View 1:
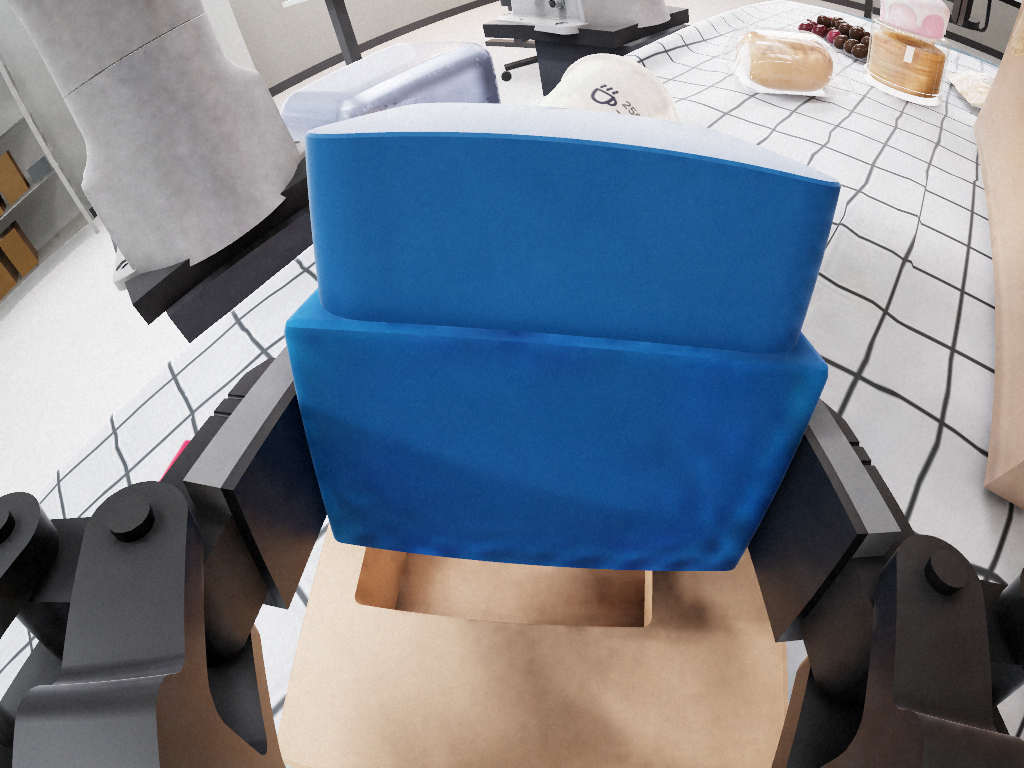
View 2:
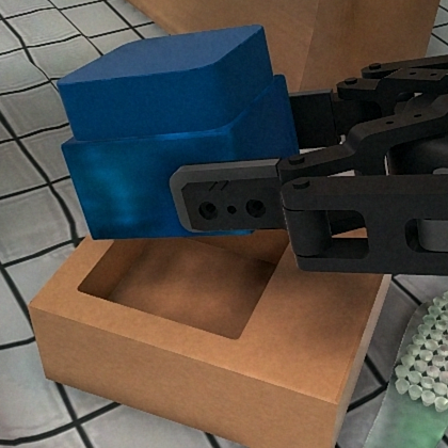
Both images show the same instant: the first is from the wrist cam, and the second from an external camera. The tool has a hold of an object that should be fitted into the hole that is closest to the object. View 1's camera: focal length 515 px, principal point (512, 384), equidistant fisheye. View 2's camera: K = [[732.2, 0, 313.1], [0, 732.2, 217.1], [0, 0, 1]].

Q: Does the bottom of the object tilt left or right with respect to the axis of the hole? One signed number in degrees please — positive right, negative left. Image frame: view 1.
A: -16

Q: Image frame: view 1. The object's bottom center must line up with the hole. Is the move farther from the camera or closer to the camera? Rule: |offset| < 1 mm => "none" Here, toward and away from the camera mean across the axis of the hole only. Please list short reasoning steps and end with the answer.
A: View 1: bottom at (542, 432), hole at (510, 484)
View 2: bottom at (203, 198), hole at (192, 257)
Let g be the gap along the axis, d the offset away from view 1's camera, and s the offset to the right in view 1
s ≈ 9.6 mm
In view 1 it looks 7.2 mm out along the axis: 0.49 g + 0.87 d - 0.07 s = 7.2
In view 2 it looks 22.7 mm out along the axis: 0.72 g + 0.08 d + 0.69 s = 22.7
Solving: g = 22.7 mm, d = -3.8 mm
Final answer: Farther

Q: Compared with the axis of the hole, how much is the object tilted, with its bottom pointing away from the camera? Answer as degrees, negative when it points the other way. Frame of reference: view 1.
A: -15

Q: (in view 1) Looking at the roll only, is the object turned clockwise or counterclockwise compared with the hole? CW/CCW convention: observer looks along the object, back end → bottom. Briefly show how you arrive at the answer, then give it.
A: Across its bottom, its midline runs from (381, 418) to (699, 442)
Matched to the hole, that would run from (384, 412) to (701, 449)
So it's rolled about 4° counterclockwise
Final answer: Counterclockwise

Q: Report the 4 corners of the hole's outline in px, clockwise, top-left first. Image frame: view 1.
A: (411, 378), (645, 373), (651, 627), (352, 603)

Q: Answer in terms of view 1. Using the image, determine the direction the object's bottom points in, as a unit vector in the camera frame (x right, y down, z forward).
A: [-0.05, 0.83, 0.56]

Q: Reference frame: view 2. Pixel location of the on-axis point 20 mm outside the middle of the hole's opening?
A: (191, 219)

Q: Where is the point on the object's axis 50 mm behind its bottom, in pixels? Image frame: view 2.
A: (169, 71)

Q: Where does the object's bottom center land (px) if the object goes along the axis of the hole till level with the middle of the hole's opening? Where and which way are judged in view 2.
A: (203, 241)

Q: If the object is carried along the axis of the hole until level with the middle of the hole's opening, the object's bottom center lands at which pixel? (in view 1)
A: (554, 485)
